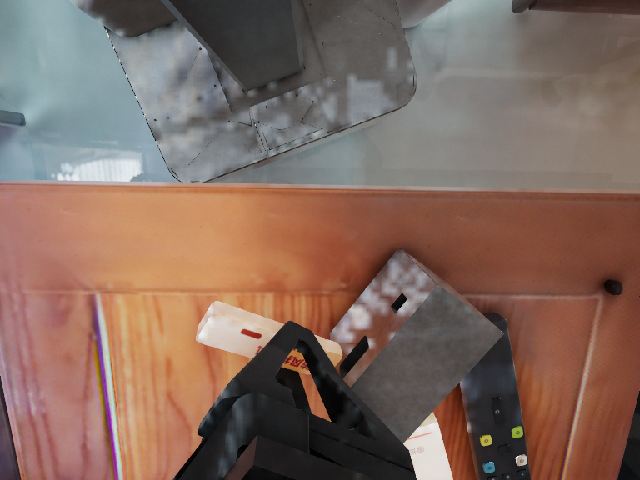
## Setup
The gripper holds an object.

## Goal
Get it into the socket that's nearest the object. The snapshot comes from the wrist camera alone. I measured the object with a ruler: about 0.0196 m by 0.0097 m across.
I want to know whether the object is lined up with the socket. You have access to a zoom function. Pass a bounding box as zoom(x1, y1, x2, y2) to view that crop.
zoom(220, 200, 470, 450)
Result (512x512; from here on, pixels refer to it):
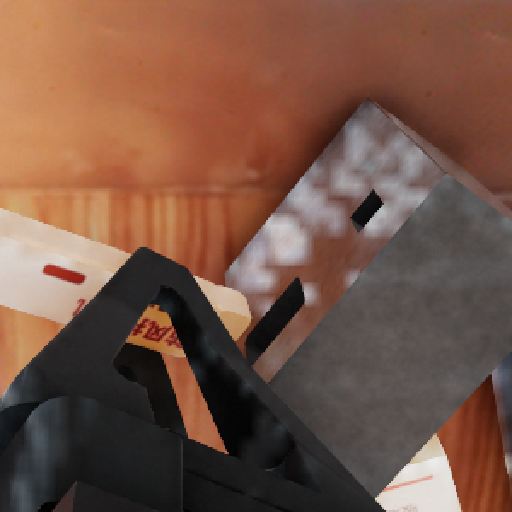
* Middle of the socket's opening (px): (273, 321)
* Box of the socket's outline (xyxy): [244, 274, 306, 371]
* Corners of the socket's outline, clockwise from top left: (298, 274), (306, 301), (247, 371), (244, 339)
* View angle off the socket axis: 66.9°
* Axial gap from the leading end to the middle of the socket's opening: 6 mm
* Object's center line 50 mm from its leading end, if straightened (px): (74, 226)
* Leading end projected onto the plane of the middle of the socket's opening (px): (248, 342)
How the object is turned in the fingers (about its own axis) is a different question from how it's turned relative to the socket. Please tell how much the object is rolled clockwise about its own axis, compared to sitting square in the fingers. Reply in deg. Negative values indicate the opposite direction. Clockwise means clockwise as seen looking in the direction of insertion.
0.1
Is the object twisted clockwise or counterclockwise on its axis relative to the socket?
Clockwise
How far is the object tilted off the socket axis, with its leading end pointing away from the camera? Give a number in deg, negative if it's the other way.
12.9
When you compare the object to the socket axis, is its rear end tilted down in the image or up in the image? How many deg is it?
Down, 12.6°
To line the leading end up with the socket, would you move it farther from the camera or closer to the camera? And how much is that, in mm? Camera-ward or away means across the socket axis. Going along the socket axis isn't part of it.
Closer, 7 mm
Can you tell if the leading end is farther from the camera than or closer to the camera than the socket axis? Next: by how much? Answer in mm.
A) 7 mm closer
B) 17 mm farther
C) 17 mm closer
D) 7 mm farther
D
